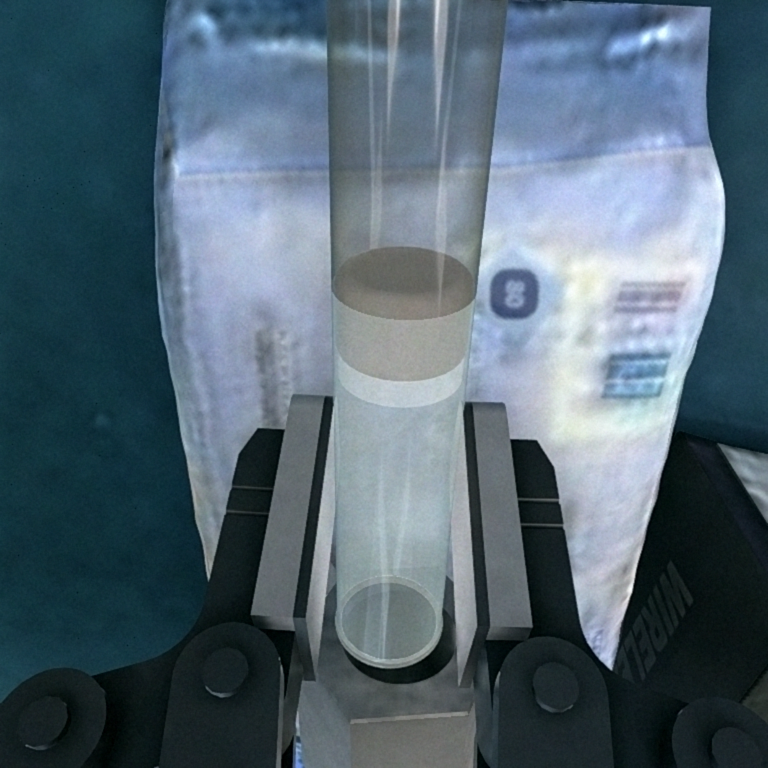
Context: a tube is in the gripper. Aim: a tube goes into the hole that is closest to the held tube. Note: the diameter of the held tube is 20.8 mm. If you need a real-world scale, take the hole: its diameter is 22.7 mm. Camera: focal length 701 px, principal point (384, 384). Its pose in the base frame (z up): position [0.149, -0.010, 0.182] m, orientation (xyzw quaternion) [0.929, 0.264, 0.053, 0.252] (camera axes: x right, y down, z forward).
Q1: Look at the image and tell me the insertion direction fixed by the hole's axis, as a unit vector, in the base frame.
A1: [0.51, -0.86, 0.00]

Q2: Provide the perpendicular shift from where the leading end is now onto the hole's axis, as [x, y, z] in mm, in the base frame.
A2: [1.8, 1.0, 0.1]

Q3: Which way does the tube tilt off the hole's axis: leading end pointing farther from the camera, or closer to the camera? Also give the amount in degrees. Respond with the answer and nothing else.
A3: farther, 4 degrees

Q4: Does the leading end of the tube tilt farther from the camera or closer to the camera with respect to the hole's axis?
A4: farther

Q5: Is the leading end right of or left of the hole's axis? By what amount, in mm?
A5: left, 2.1 mm

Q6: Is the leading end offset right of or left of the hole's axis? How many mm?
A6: left, 2.1 mm

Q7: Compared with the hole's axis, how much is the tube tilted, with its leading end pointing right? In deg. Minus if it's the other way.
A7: -1
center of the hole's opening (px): (399, 634)
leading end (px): (388, 621)
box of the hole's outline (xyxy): [341, 590, 456, 684]
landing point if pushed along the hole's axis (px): (388, 633)
